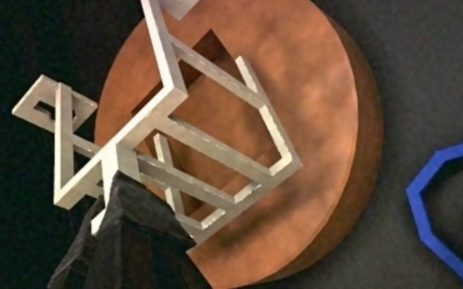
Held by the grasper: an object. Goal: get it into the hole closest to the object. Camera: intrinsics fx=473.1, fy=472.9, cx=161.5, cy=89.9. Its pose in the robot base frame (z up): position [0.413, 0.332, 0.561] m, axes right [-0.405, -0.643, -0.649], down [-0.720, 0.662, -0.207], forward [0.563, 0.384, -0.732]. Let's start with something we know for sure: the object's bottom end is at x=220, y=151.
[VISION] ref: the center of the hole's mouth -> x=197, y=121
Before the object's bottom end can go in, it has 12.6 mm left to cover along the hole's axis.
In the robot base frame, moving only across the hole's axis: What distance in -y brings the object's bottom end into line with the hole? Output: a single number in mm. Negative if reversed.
-8

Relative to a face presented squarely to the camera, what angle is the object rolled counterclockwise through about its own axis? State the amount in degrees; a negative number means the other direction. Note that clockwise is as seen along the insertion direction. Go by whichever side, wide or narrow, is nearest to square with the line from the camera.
-31

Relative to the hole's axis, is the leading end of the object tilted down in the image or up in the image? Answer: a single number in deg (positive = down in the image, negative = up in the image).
+13

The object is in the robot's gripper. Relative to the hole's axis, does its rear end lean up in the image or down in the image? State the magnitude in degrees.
up, 13°

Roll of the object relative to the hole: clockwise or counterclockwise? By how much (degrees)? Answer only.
clockwise, 1°

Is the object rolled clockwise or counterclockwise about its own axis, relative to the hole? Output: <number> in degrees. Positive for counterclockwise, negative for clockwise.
-1

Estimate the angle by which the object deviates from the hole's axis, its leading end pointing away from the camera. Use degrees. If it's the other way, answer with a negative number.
-14

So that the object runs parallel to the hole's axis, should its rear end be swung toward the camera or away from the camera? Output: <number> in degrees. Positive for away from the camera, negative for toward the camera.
-14

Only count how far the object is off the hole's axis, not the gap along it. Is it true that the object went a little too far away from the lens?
No

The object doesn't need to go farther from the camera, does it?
Yes, it does.

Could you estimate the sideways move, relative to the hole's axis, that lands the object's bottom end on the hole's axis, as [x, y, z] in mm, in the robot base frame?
[28.7, 8.1, 0.0]

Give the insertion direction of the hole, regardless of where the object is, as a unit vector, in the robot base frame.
[0.00, 0.00, -1.00]

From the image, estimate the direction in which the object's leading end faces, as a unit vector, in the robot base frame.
[-0.33, 0.01, -0.95]

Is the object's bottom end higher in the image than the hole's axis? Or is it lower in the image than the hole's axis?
lower
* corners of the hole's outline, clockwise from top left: x=211, y=28, x=287, y=134, x=183, y=220, x=130, y=112
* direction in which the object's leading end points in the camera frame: [0.74, 0.44, 0.51]
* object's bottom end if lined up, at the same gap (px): x=183, y=117
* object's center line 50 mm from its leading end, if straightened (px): x=151, y=138
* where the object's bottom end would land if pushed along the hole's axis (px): x=234, y=154
